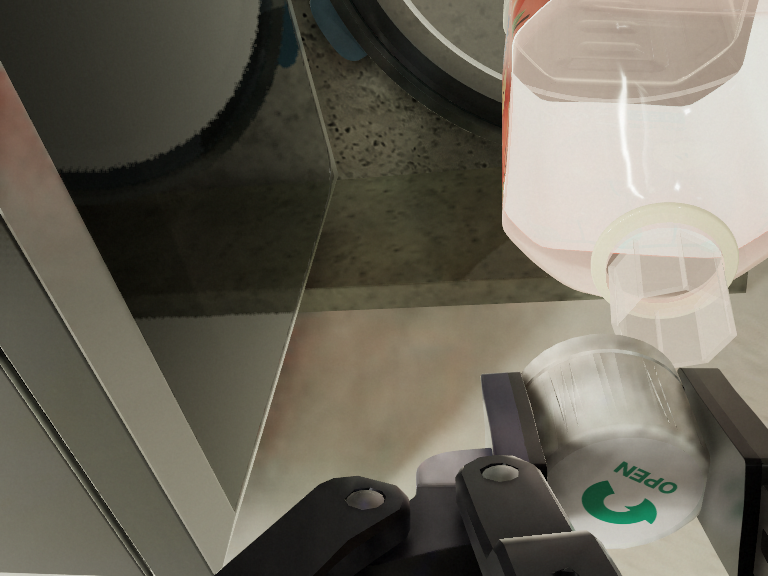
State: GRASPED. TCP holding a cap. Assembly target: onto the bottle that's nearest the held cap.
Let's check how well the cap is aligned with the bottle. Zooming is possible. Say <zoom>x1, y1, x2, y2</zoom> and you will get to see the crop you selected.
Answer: <zoom>348, 130, 768, 550</zoom>
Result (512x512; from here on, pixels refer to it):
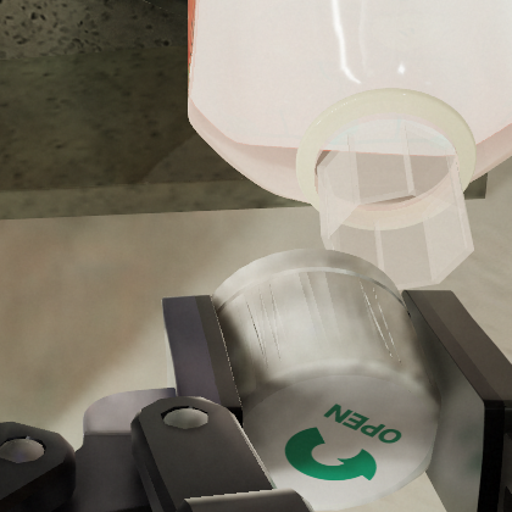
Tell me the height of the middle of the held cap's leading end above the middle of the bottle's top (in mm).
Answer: 26.0 mm
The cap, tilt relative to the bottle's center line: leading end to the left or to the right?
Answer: Left
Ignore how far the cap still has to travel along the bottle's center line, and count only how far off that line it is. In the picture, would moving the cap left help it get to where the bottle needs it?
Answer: No
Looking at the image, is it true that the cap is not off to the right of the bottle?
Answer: Yes
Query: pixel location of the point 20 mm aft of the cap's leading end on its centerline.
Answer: (323, 426)
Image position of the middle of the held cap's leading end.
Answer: (299, 327)
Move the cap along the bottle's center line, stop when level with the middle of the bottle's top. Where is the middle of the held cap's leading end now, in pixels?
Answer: (295, 208)
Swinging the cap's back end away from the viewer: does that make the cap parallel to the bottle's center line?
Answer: Yes
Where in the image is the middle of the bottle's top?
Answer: (397, 243)
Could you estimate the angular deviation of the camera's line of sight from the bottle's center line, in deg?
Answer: 46°
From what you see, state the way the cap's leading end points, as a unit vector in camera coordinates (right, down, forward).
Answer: [0.02, -0.58, 0.81]
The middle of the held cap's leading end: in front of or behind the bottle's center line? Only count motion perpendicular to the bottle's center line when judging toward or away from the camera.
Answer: In front
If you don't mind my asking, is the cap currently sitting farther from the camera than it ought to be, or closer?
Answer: closer
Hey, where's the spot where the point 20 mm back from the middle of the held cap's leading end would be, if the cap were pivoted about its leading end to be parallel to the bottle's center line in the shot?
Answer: (302, 437)
